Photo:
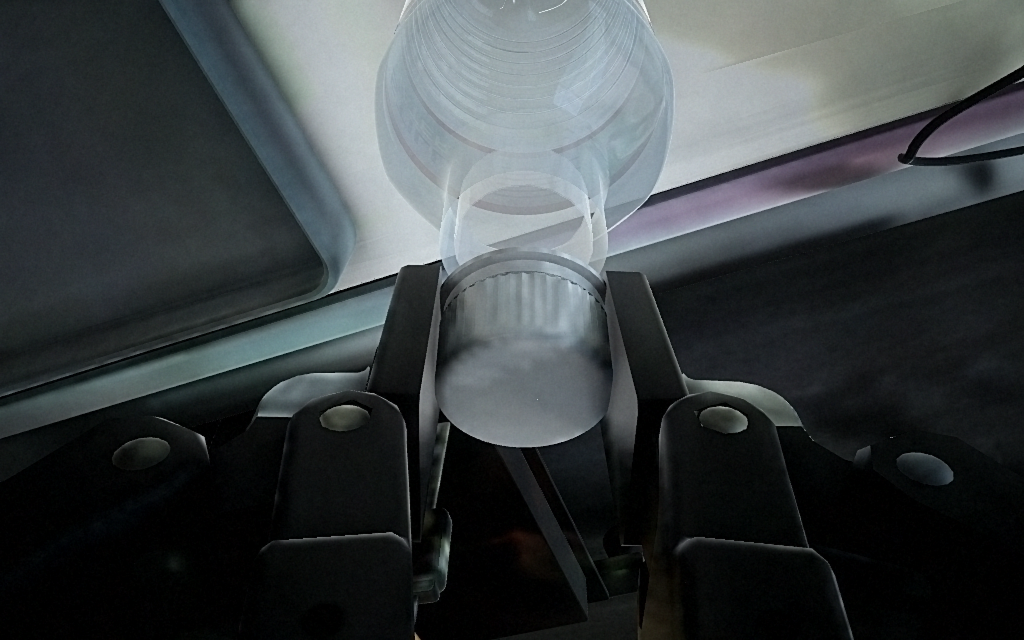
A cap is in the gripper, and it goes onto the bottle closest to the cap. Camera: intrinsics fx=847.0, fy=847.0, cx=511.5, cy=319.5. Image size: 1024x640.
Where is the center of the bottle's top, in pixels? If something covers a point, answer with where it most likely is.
(523, 246)
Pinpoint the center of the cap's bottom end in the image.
(524, 313)
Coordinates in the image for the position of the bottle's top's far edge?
(523, 303)
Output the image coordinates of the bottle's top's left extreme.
(453, 246)
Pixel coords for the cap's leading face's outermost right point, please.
(614, 313)
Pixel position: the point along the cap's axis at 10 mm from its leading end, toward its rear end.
(524, 362)
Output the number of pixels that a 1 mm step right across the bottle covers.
6.3
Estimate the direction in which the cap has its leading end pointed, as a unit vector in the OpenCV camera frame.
[0.00, -0.71, 0.70]
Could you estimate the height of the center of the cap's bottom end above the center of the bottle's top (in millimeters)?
11.2
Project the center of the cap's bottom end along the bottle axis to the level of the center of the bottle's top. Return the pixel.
(524, 271)
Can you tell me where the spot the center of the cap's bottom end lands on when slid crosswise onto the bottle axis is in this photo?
(523, 287)
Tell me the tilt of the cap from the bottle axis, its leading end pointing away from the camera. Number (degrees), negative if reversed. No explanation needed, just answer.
-7.7
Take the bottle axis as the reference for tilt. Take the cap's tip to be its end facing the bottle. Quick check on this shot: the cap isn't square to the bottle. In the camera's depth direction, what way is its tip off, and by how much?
Toward the camera, 7.7°
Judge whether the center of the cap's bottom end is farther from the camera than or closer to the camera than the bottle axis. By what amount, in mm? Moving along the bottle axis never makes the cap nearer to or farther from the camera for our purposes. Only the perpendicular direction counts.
4.7 mm farther
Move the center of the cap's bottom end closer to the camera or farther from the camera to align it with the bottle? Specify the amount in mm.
4.7 mm closer
